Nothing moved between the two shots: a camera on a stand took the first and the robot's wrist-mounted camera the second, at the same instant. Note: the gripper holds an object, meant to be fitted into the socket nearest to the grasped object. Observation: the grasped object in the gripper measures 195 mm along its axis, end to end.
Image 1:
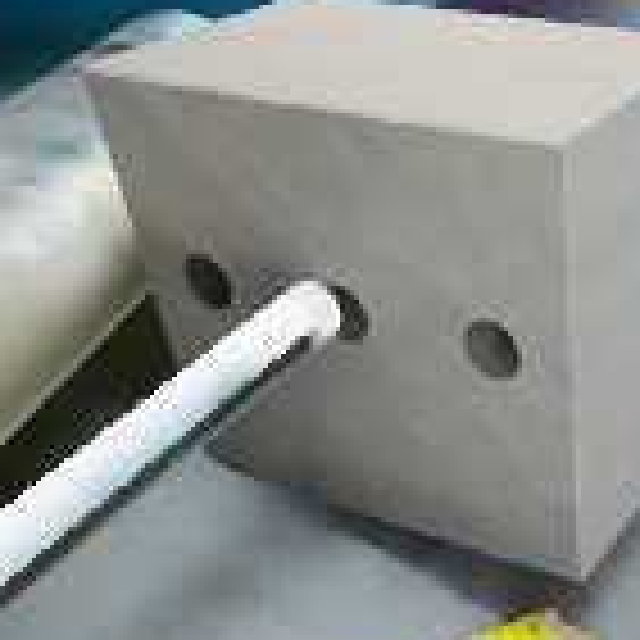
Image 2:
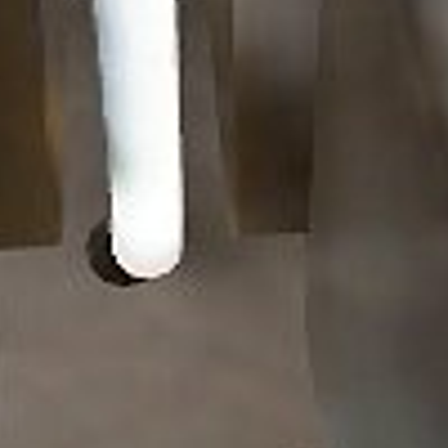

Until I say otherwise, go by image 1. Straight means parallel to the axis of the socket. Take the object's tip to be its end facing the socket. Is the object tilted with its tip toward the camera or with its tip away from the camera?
It's tilted 3° with its tip toward the camera.
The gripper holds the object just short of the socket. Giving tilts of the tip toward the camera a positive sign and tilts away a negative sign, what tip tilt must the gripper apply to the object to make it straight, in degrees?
-3°
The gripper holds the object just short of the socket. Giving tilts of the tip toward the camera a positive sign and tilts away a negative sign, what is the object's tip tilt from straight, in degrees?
+3°
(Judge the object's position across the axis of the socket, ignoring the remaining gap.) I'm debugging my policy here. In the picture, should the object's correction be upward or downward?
Downward
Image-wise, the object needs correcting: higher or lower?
Lower
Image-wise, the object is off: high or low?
High
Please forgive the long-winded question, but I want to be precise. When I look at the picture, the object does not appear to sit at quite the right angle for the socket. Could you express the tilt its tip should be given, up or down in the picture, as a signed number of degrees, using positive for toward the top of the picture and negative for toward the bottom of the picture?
-4°
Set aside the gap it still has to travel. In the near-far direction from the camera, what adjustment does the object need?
Move it nearer the camera.
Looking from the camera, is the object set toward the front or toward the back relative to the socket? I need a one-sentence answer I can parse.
It is set toward the back.
